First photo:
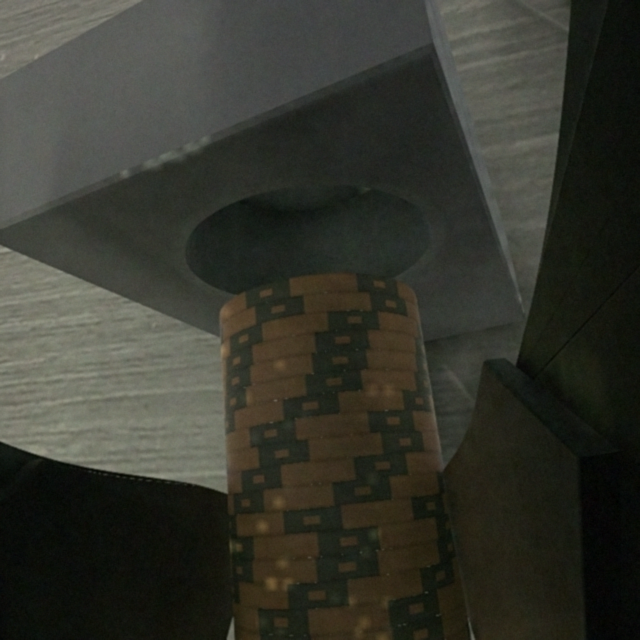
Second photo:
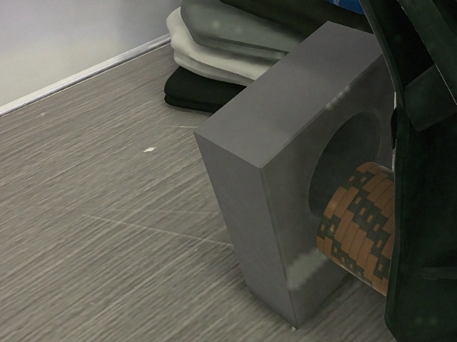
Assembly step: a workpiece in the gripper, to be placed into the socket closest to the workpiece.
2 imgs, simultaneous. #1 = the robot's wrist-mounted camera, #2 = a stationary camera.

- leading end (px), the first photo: [318, 310]
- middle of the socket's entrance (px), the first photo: [309, 254]
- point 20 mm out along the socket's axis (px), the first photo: [320, 363]
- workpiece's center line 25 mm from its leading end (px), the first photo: [330, 437]
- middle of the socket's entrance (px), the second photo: [346, 167]
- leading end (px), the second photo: [349, 208]
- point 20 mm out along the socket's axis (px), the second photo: [395, 191]
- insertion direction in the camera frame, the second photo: [-0.69, -0.41, 0.59]
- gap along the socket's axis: 4.7 mm
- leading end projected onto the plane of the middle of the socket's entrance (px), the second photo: [338, 202]
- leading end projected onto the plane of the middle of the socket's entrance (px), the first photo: [316, 289]
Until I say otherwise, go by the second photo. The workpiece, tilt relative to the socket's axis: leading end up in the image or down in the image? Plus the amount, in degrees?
1.9° up
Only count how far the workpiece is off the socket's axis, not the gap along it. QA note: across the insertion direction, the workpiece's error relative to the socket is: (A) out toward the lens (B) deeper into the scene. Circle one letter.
B
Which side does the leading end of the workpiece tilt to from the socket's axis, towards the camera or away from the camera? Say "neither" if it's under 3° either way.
neither
